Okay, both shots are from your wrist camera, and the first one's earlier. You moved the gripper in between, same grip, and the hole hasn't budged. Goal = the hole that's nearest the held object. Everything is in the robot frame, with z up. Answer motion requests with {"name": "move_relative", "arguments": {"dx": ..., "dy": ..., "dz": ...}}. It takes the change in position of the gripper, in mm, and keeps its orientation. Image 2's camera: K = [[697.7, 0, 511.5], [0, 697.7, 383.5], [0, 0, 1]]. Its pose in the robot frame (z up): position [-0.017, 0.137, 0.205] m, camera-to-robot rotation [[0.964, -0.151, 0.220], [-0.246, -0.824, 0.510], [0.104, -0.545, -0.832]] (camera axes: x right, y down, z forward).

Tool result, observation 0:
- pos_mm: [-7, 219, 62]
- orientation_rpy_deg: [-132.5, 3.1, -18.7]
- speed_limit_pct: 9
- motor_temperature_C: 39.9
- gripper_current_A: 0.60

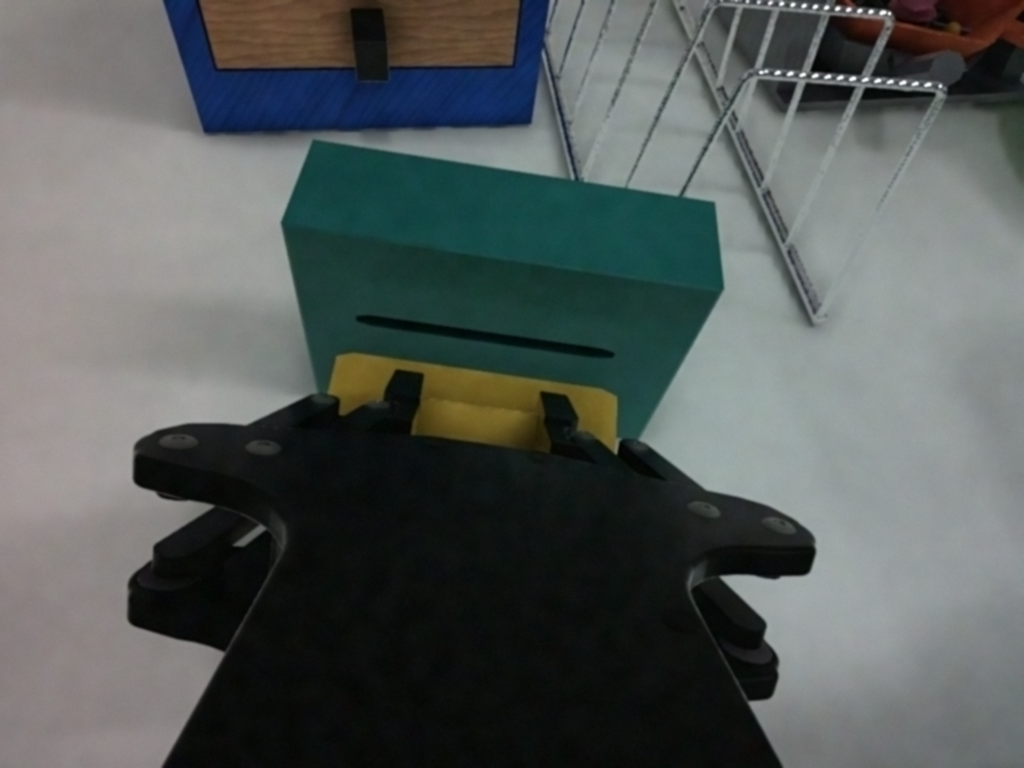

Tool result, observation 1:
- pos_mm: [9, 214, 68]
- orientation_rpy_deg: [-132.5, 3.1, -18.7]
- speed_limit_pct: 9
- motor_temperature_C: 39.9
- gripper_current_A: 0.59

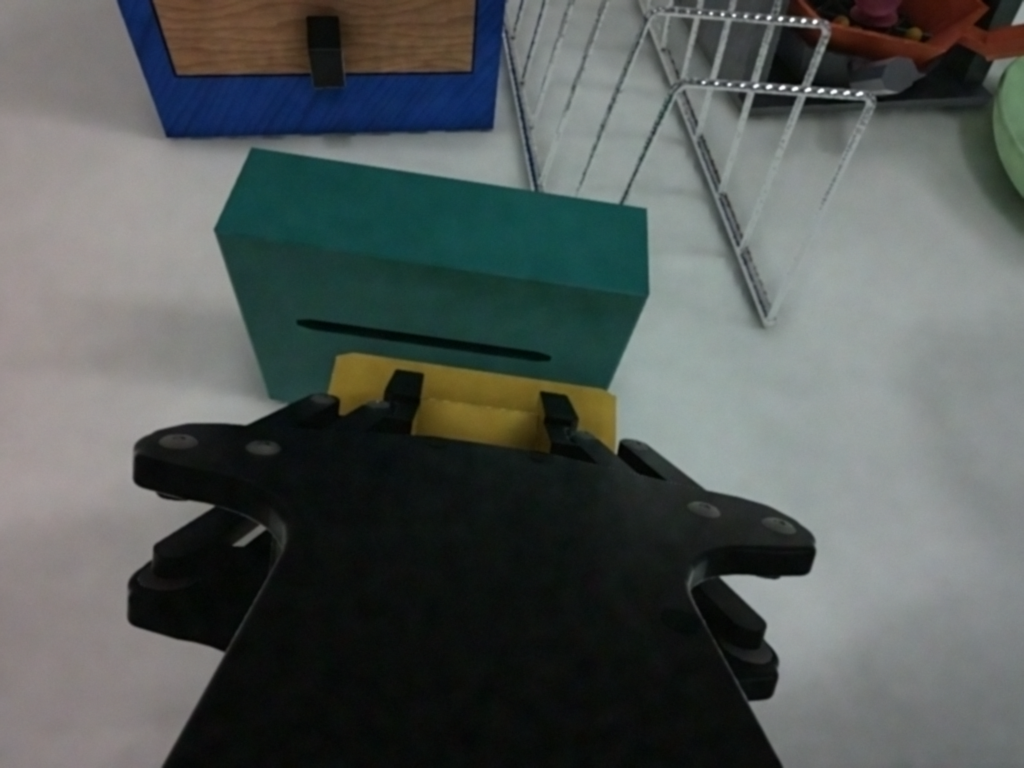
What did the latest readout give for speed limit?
9%
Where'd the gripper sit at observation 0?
[-7, 219, 62]
